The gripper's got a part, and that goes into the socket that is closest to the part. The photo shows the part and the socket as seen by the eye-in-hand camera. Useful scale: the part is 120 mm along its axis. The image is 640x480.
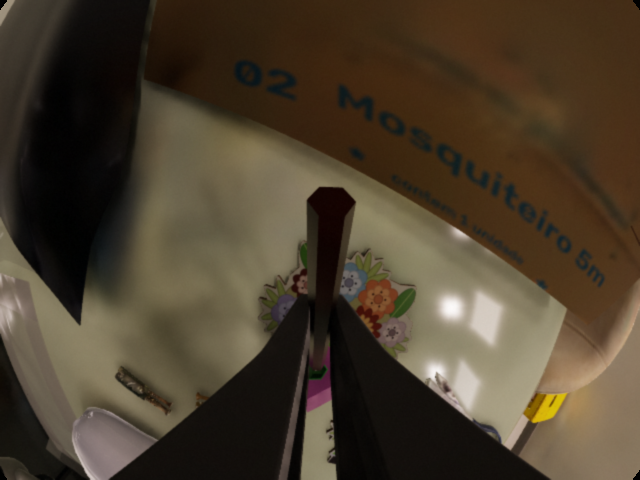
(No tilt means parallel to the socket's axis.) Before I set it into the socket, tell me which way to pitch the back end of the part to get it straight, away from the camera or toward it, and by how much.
Away from the camera by 9°
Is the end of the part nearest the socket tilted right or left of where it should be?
left
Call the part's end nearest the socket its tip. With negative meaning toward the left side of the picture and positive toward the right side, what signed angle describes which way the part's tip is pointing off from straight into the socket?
-3°
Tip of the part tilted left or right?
Left
